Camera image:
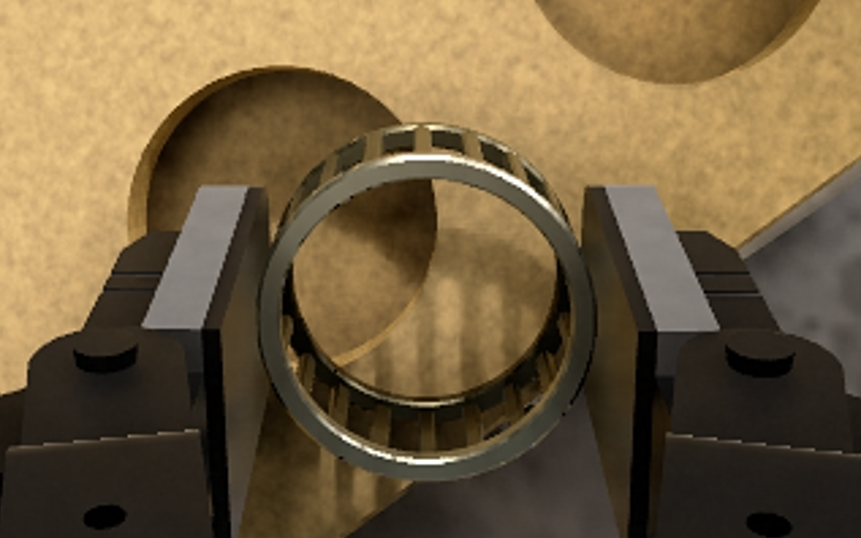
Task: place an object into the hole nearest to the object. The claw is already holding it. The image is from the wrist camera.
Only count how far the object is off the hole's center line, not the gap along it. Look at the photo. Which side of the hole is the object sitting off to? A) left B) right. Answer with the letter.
B

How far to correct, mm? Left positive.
16.1 mm

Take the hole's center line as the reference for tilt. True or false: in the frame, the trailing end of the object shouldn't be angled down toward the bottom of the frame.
True

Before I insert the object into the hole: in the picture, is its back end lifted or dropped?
Dropped

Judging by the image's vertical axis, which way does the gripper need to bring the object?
Up

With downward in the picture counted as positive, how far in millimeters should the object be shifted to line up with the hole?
-5.2 mm

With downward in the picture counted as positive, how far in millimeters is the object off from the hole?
+5.2 mm
